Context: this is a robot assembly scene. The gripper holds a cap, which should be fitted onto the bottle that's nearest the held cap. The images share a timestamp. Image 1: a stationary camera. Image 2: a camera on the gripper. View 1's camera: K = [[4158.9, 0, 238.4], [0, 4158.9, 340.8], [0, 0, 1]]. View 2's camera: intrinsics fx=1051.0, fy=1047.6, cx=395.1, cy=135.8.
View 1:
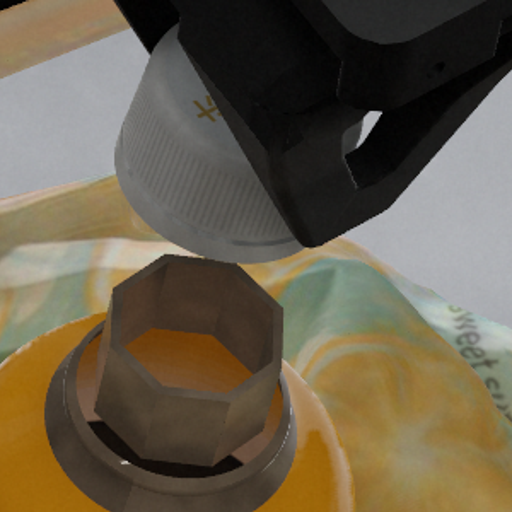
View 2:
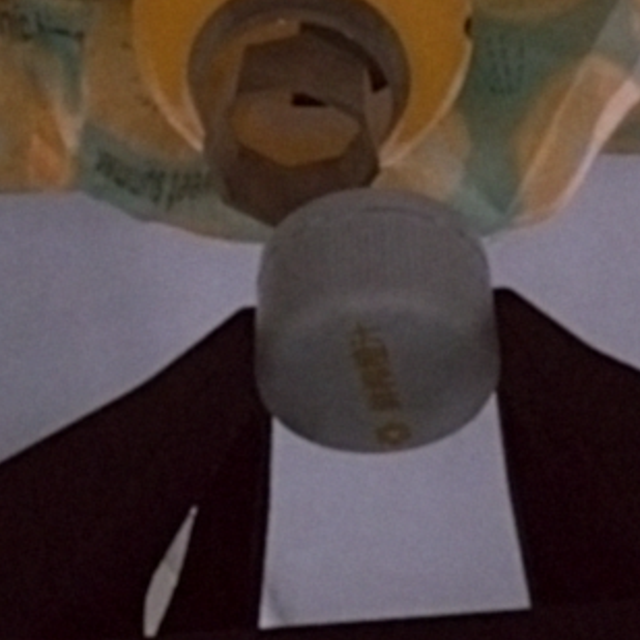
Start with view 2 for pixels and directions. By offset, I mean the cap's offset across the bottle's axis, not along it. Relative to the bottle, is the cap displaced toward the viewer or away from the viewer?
Away from the viewer
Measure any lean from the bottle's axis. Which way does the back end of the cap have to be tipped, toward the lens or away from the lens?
Toward the lens
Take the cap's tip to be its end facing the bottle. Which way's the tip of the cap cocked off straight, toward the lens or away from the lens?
Toward
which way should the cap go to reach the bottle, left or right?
left
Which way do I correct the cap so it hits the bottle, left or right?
left
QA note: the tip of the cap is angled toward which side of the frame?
Left
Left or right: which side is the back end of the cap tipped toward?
Right
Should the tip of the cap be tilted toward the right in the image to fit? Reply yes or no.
yes
